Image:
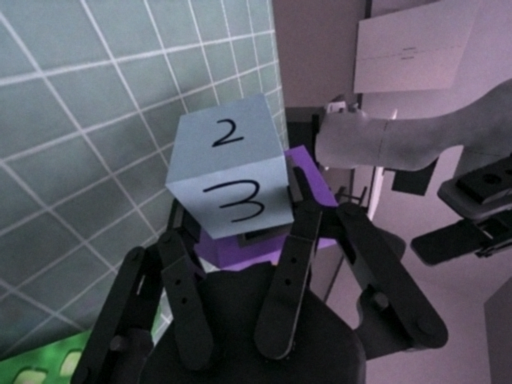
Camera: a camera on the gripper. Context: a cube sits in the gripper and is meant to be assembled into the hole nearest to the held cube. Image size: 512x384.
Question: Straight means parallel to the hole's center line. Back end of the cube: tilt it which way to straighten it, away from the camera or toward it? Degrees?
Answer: Toward the camera, 6°
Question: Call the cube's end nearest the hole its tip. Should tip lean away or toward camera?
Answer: away
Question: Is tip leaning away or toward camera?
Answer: toward
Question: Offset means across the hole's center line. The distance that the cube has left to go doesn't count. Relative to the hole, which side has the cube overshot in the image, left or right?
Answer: Left
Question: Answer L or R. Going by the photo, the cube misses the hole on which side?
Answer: L
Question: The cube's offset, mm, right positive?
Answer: -17.5 mm
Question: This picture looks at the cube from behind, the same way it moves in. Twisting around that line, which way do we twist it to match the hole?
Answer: Counterclockwise.
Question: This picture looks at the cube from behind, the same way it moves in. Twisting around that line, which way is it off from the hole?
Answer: Clockwise.
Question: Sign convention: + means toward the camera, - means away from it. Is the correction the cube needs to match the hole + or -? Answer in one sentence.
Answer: The correction is -.
